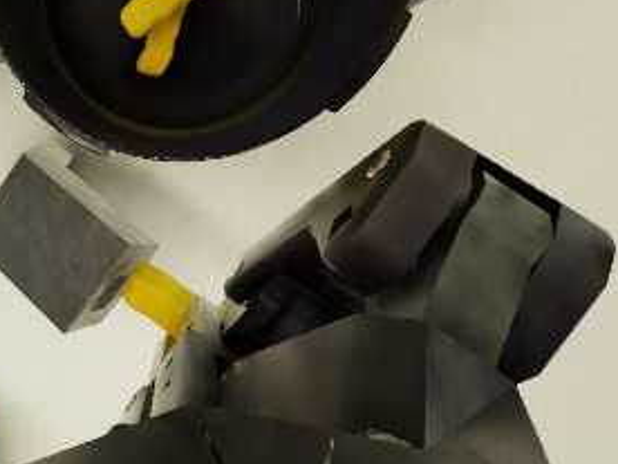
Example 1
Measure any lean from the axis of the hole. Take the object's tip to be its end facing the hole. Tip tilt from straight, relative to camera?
6° toward the camera.

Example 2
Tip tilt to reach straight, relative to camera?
6° away from the camera.

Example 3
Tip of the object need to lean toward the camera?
No

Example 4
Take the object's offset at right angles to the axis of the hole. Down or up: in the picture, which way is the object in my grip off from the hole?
up
